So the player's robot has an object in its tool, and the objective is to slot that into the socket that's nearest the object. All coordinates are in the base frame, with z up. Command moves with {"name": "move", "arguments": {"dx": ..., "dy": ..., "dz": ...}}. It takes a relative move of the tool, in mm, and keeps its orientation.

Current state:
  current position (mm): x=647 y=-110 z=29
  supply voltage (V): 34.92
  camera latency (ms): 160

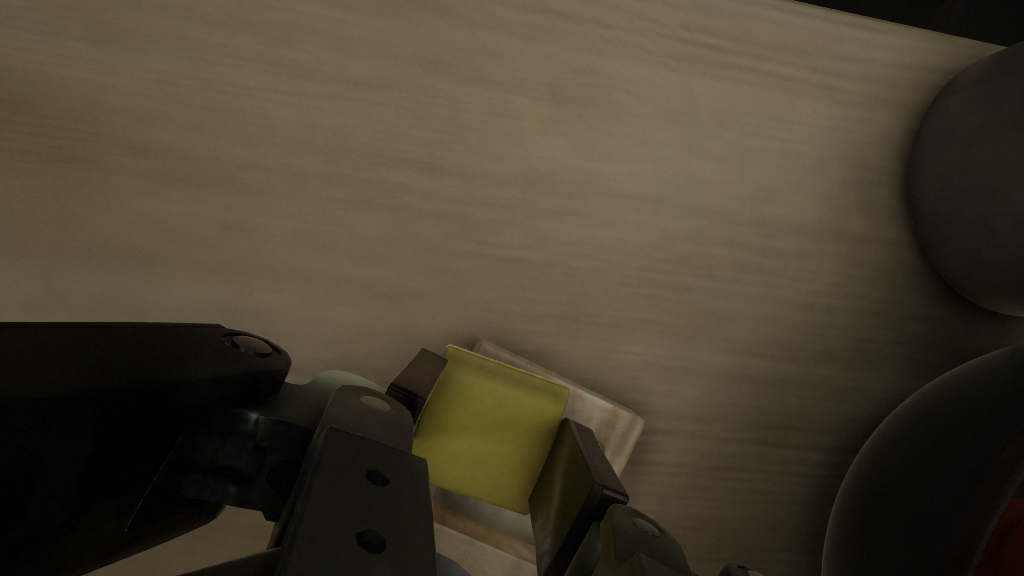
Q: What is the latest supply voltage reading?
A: 34.92 V
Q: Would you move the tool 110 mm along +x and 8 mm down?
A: {"name": "move", "arguments": {"dx": 110, "dy": 0, "dz": -8}}
